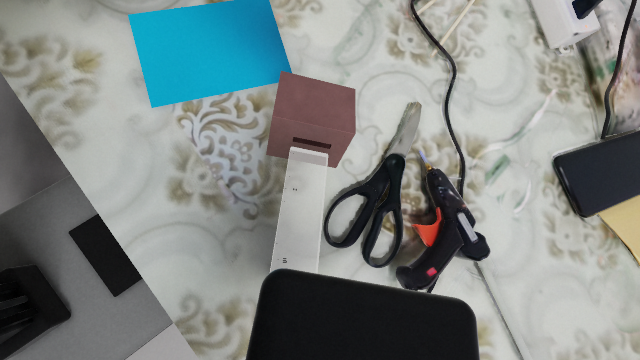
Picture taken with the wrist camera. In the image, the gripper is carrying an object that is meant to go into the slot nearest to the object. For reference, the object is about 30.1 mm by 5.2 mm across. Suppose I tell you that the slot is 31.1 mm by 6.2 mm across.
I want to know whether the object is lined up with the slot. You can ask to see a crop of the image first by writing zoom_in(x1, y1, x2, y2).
zoom_in(220, 100, 420, 300)
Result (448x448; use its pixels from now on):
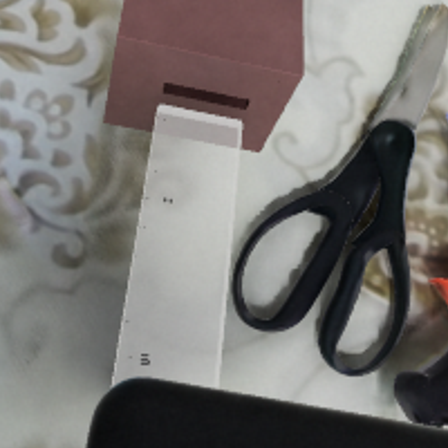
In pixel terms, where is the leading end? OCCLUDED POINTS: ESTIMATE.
[200, 115]
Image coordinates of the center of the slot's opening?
[206, 96]
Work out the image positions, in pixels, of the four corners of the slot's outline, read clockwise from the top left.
[164, 82], [250, 99], [245, 109], [161, 92]
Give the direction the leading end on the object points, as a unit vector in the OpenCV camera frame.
[0.09, -0.88, 0.46]
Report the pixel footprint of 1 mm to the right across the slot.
2.8
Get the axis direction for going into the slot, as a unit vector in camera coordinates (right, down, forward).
[0.06, -0.86, 0.51]
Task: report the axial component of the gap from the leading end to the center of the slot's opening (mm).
8 mm
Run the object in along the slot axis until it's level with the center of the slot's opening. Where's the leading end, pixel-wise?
[201, 97]
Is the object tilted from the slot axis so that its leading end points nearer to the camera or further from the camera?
Nearer
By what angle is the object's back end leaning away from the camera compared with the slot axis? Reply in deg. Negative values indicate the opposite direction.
3
